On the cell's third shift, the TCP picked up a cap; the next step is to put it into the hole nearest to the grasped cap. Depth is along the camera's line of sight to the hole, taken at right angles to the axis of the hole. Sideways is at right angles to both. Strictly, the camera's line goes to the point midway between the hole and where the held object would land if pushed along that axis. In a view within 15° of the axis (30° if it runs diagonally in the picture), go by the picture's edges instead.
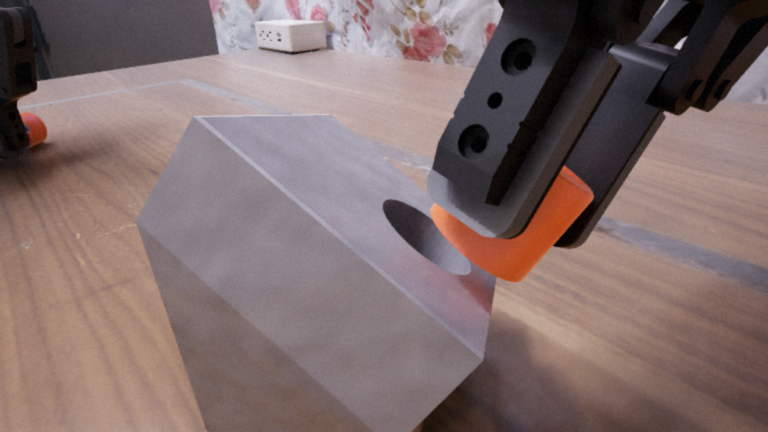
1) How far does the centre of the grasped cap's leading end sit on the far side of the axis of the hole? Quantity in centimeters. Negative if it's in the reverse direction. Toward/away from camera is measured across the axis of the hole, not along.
-0.59
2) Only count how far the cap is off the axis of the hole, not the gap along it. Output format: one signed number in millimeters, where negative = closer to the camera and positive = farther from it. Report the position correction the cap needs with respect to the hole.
5.9
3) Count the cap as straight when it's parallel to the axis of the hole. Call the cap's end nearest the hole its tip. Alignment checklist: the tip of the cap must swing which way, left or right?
left
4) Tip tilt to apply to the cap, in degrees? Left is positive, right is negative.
+2°
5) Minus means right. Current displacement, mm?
-10.2 mm
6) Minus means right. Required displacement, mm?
10.2 mm
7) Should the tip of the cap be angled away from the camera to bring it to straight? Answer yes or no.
no
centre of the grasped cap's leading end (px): (476,241)
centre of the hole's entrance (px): (427,235)
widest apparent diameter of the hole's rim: 111 px
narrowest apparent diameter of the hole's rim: 34 px
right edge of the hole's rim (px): (470,271)
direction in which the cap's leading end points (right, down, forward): [-0.54, 0.76, 0.37]
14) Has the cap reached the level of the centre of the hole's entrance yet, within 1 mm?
no
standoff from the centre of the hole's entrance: 0.87 cm
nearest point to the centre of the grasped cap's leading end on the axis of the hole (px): (448,210)
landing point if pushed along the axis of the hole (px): (453,267)
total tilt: 3 degrees
